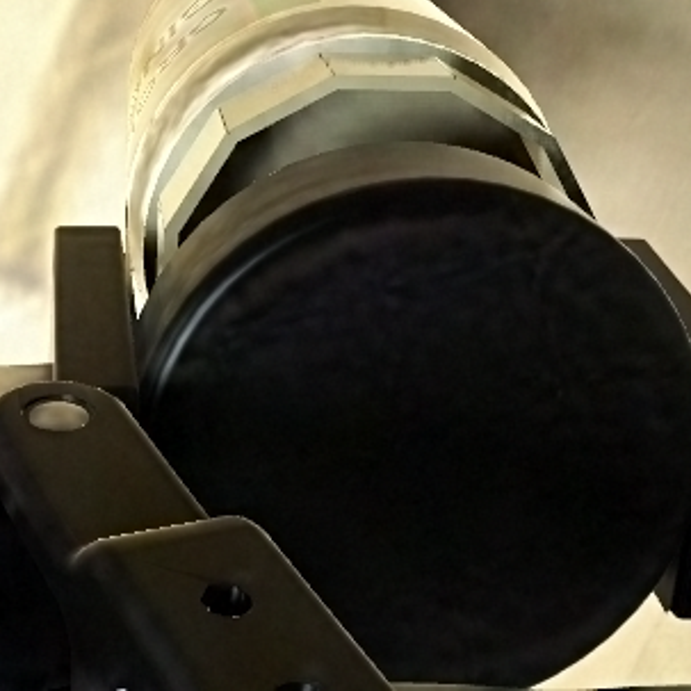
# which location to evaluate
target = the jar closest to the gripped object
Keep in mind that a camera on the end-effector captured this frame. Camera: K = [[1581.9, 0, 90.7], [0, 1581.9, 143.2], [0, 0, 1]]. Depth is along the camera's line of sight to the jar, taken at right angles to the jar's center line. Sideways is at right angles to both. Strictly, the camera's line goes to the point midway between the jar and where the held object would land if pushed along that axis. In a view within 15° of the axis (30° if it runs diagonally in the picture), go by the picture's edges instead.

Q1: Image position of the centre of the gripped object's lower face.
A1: [385, 395]
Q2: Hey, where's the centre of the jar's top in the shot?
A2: [379, 290]
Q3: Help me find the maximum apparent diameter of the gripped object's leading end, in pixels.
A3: 531
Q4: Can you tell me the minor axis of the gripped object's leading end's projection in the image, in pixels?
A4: 488
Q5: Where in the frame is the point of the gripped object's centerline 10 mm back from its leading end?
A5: [409, 439]
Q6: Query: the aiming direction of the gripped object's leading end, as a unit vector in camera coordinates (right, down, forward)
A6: [-0.03, -0.22, 0.97]
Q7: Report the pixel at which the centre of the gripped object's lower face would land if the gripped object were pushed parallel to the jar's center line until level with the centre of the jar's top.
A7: [371, 365]
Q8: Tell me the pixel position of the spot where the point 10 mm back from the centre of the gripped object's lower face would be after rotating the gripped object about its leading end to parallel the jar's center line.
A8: [405, 440]
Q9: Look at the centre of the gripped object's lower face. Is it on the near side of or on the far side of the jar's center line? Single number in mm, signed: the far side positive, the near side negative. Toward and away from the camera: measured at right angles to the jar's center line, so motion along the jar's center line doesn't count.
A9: 6.6
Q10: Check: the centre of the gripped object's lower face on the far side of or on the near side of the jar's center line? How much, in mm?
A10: 6.6 mm to the far side
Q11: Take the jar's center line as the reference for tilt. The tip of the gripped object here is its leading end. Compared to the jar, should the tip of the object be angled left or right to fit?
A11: Right.
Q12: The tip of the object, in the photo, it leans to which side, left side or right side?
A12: left
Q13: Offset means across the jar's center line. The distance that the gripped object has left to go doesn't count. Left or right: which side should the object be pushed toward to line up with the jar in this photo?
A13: right
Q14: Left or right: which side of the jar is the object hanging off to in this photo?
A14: left
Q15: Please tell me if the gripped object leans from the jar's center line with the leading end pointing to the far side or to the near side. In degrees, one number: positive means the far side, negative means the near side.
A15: 0
